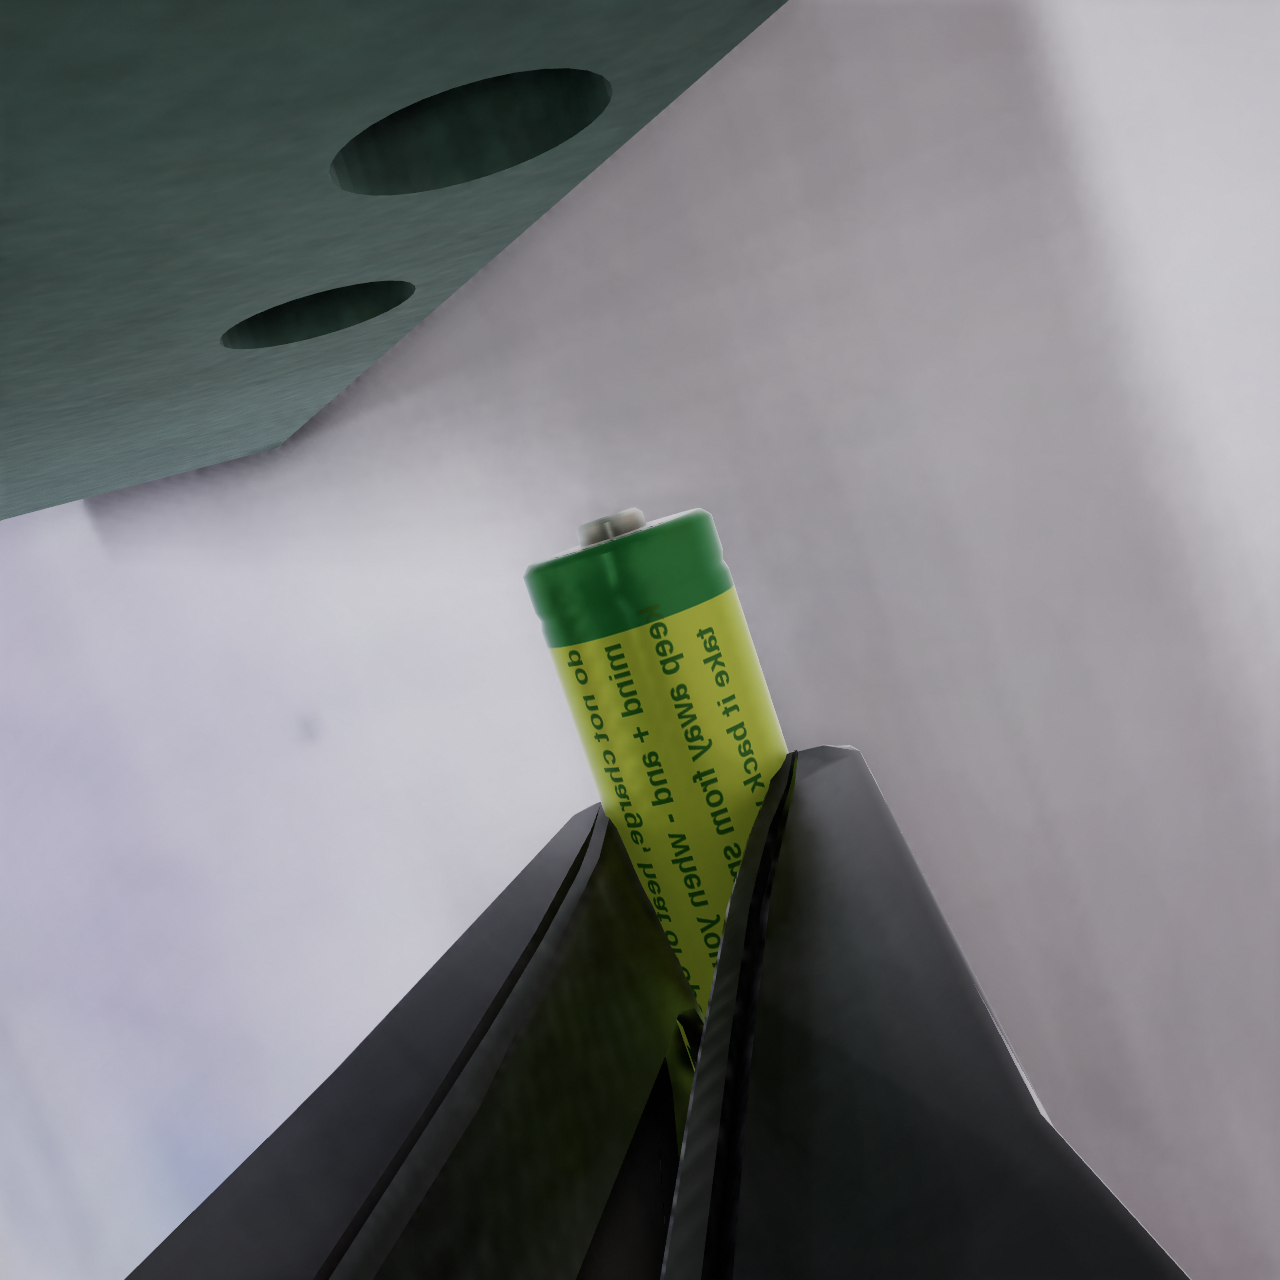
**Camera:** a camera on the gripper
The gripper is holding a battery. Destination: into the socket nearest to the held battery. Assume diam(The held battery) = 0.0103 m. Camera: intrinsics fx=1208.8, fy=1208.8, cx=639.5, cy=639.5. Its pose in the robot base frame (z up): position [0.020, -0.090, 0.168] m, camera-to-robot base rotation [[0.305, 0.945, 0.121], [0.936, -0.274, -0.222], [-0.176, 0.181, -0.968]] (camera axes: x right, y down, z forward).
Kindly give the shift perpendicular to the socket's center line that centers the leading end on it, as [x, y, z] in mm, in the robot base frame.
[0.0, 0.9, 6.7]
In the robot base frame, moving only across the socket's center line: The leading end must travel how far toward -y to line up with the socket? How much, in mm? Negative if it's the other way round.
-0.9
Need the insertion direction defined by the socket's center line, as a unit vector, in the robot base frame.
[-1.00, 0.00, 0.00]
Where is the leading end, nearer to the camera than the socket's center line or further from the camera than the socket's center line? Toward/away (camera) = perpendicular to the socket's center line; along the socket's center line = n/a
further
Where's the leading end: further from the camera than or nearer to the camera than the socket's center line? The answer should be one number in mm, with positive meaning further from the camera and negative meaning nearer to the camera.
6.7
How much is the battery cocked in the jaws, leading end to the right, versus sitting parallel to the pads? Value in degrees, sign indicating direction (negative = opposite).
0
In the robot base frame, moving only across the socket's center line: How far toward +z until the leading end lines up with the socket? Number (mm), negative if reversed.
6.7
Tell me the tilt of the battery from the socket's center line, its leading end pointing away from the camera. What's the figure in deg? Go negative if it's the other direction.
0
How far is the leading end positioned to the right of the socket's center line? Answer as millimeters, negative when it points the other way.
0.6
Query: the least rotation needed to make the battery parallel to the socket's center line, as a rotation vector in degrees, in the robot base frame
[0, 0, -1]
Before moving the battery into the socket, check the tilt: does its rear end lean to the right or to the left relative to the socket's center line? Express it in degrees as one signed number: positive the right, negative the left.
1
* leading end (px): [607, 516]
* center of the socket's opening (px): [472, 137]
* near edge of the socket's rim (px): [455, 87]
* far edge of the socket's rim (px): [485, 176]
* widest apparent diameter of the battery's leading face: 197 px
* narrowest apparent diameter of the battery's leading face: 5 px
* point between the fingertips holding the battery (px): [727, 877]
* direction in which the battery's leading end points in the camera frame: [-0.32, -0.94, -0.13]
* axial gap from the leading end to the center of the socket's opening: 17.8 mm
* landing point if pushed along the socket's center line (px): [496, 173]
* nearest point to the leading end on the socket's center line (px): [597, 522]
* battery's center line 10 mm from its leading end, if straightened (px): [665, 698]
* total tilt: 1 degree
